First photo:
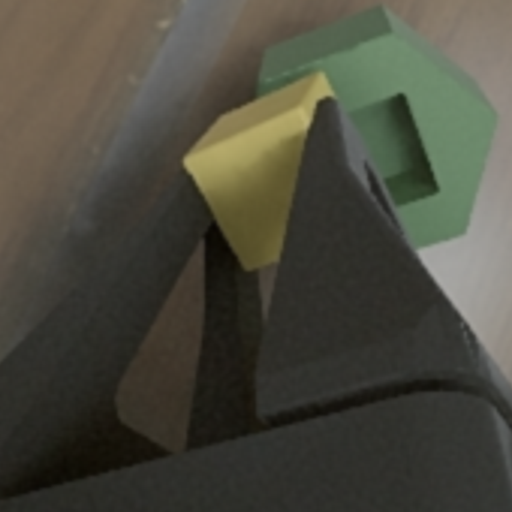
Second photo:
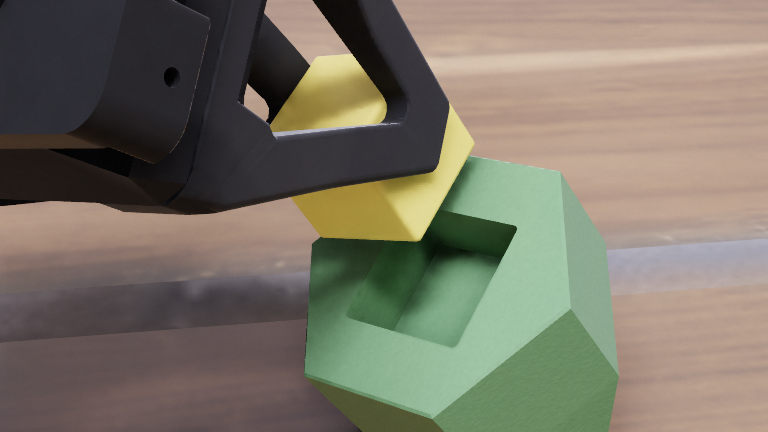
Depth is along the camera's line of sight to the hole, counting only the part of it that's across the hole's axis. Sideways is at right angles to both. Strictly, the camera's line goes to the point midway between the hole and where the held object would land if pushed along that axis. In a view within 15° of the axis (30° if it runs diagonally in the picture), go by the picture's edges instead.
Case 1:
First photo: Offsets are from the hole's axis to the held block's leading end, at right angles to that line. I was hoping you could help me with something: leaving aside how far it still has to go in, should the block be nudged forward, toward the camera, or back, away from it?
back
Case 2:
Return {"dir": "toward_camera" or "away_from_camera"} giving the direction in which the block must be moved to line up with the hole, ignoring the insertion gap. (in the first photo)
{"dir": "away_from_camera"}
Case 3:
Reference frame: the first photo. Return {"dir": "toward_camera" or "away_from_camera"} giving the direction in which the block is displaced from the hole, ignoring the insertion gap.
{"dir": "toward_camera"}
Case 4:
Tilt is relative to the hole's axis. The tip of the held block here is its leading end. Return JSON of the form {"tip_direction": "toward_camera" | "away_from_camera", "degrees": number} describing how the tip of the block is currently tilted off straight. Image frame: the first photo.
{"tip_direction": "away_from_camera", "degrees": 5}
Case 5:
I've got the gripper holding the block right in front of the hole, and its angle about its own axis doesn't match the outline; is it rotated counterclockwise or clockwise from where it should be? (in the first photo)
It's rotated 6° counterclockwise from where it should be.
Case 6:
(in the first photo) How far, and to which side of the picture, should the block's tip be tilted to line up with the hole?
9° to the left
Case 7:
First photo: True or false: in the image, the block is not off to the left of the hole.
False
